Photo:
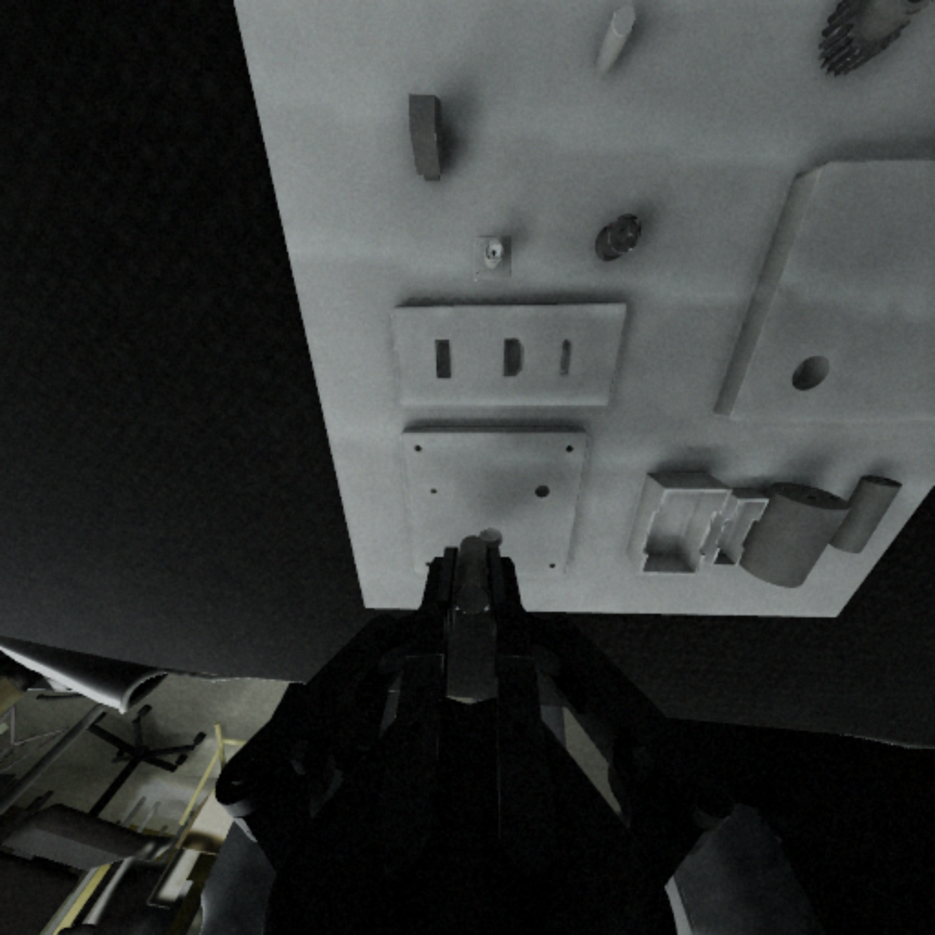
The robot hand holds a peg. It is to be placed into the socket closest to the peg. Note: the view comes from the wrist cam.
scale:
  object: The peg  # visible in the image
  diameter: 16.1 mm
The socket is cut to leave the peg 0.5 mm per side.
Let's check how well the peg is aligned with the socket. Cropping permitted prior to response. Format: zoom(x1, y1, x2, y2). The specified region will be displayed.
zoom(370, 450, 570, 650)
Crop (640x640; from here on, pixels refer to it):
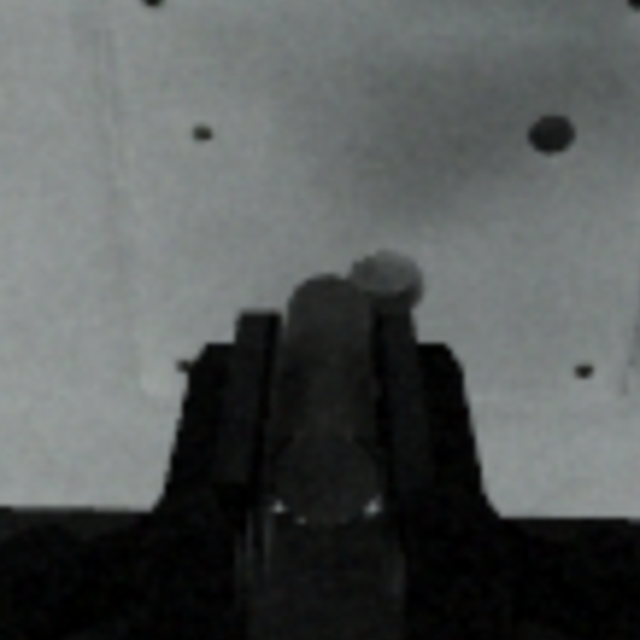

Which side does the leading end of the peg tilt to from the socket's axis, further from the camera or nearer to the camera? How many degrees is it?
12° further

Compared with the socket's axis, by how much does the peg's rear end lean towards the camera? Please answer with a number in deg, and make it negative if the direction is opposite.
+12

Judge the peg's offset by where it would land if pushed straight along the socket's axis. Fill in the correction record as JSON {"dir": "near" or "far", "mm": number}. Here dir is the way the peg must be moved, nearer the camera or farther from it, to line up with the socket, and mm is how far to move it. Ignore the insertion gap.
{"dir": "far", "mm": 10.1}

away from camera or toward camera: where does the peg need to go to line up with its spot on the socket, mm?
away from camera, 10.1 mm

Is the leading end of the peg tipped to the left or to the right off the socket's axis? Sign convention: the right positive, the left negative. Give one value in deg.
0

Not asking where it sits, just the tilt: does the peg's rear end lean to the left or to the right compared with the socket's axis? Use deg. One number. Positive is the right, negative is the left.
0
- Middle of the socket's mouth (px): (386, 285)
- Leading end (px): (327, 312)
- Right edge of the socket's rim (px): (427, 284)
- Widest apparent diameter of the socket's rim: 80 px
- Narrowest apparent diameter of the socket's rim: 63 px
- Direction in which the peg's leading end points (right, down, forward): [0.03, -0.22, 0.98]
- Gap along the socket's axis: 20.8 mm
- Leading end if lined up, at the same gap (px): (391, 352)
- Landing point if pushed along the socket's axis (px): (329, 247)
